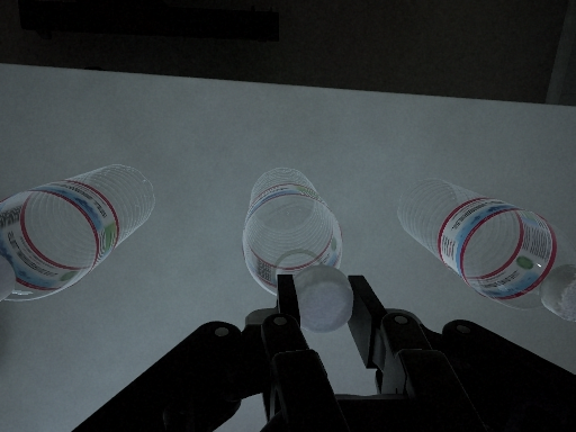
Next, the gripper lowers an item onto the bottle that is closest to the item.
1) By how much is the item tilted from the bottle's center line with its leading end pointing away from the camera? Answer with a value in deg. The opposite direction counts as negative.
-2.0
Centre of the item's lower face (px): (319, 292)
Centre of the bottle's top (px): (300, 283)
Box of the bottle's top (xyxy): [277, 262, 323, 304]
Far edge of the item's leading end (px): (326, 319)
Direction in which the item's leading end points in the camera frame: [-0.05, -0.30, 0.95]
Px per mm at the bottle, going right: 2.0
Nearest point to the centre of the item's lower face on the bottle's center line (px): (303, 298)
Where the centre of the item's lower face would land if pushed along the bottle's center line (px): (315, 278)
